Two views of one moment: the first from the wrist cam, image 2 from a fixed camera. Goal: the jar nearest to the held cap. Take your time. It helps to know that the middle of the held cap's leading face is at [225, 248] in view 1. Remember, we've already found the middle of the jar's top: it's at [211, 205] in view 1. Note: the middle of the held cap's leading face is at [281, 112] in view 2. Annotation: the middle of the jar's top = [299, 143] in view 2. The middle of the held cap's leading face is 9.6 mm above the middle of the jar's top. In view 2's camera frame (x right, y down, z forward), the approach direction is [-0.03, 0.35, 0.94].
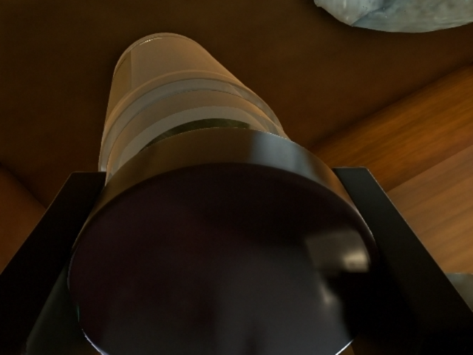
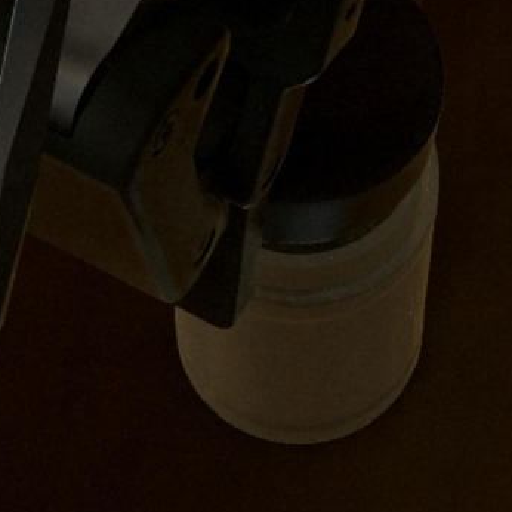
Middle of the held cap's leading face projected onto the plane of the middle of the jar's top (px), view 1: [213, 216]
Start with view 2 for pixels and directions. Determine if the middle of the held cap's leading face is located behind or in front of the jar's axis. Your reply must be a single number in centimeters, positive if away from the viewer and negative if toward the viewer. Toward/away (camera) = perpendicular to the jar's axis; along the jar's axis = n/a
0.12
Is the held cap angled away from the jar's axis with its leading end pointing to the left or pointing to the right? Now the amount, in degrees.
7° left
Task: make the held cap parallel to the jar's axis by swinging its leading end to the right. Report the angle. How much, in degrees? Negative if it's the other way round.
7
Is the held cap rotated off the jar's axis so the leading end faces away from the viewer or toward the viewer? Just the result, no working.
Toward
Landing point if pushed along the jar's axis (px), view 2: [282, 136]
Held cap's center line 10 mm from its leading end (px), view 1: [226, 293]
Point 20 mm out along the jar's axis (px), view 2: [298, 91]
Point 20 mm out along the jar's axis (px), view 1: [241, 281]
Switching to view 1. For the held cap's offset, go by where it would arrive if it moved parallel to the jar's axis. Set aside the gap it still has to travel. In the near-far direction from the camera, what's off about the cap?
It's too far from the camera.
